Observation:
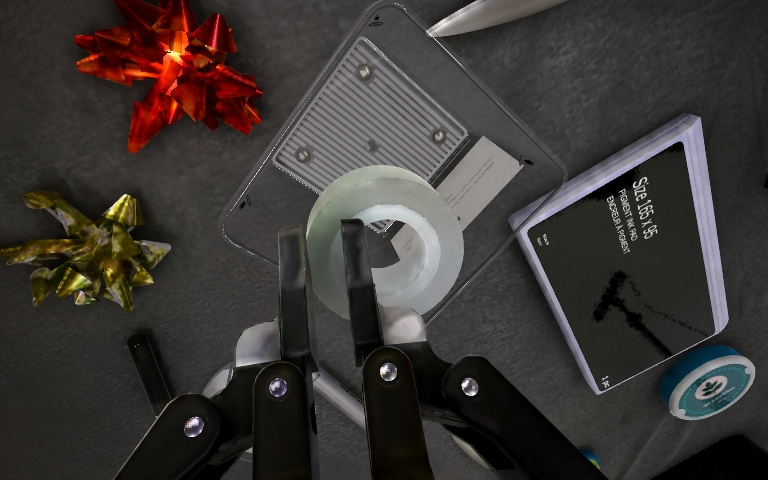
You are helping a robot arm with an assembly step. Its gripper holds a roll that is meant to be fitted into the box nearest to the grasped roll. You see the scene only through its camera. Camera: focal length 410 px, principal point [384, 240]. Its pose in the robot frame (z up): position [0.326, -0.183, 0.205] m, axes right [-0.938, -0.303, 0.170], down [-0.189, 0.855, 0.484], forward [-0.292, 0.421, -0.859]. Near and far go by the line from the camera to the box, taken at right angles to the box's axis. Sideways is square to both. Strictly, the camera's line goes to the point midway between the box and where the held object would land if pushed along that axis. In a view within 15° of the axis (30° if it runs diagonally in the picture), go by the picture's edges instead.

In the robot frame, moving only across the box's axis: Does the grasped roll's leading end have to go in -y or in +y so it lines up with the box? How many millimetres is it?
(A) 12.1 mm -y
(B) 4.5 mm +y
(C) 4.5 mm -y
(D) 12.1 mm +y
A
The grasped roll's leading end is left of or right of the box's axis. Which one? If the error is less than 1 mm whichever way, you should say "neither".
Left
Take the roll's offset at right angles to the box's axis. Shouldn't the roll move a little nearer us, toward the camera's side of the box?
Yes
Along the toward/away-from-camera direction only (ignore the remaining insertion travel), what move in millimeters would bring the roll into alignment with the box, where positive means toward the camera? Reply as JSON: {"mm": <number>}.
{"mm": 5.7}
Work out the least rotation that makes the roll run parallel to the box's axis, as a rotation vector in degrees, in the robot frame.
[-6, -4, 0]
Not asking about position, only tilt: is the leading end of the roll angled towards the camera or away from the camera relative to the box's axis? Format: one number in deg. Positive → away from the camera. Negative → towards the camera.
7
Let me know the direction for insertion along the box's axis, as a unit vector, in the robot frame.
[0.00, 0.00, -1.00]
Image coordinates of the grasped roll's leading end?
[378, 235]
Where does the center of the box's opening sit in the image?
[401, 204]
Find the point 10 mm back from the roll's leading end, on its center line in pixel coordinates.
[382, 246]
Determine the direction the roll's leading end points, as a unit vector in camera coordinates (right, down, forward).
[-0.13, -0.38, 0.92]
